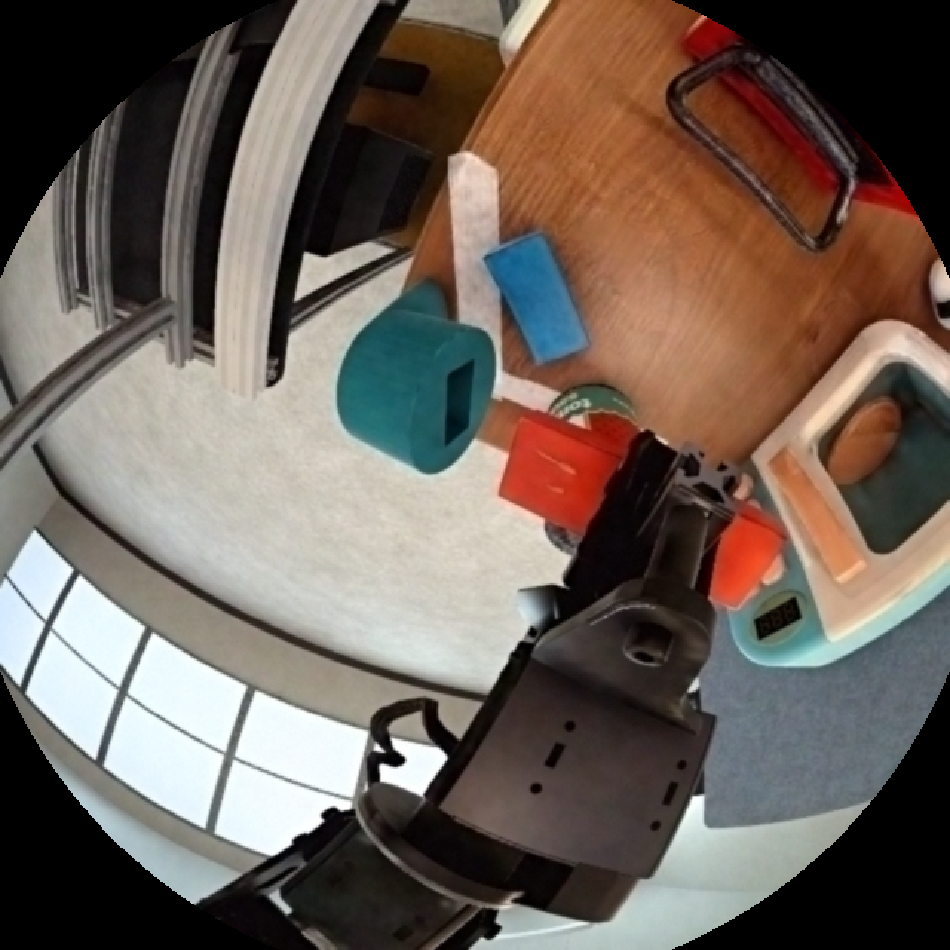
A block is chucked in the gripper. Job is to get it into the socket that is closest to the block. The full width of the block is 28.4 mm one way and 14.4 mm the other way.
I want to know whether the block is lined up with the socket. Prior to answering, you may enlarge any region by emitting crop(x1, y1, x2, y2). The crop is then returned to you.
crop(290, 230, 750, 690)
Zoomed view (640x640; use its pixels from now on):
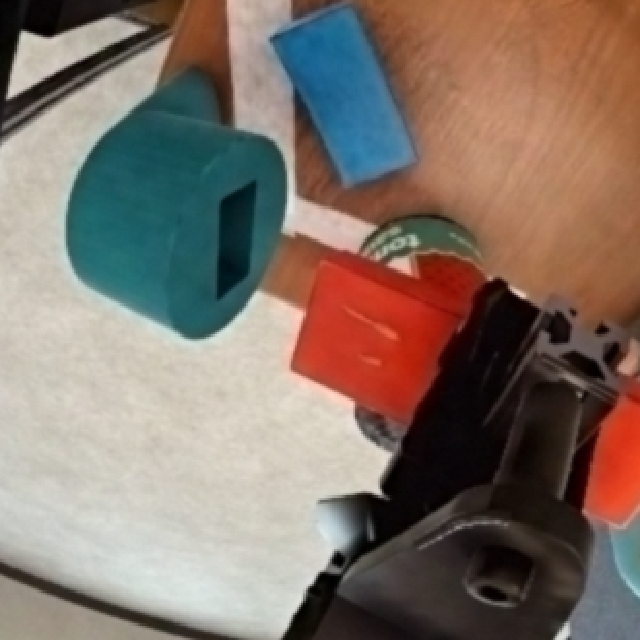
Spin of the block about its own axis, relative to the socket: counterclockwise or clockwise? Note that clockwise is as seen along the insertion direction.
Clockwise
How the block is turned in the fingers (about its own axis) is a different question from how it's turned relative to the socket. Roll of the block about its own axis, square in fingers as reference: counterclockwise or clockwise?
Clockwise
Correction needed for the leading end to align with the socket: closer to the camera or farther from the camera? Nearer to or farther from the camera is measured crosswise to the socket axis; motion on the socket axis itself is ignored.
Farther
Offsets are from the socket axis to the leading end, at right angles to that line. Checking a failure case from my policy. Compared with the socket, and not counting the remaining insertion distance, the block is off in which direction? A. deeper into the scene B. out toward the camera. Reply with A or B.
B
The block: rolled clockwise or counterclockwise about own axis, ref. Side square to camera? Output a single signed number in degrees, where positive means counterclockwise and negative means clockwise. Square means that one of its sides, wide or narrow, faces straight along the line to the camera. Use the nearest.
22
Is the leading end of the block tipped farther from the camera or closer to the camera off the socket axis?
Farther
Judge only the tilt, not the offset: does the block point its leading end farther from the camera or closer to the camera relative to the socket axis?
Farther
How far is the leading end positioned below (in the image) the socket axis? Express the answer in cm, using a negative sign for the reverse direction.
0.80
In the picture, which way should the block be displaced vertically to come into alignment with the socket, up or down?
Up
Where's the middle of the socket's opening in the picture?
[236, 241]
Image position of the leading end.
[315, 308]
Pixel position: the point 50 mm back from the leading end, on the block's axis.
[515, 398]
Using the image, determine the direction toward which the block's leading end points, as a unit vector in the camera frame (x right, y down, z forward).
[-0.84, -0.40, 0.37]
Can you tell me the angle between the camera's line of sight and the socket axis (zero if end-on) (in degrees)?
63°
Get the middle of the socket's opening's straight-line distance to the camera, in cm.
13.2 cm
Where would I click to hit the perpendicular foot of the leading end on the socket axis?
[334, 280]
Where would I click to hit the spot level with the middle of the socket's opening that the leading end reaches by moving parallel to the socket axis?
[214, 265]
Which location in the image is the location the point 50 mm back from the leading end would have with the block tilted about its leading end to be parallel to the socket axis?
[514, 397]
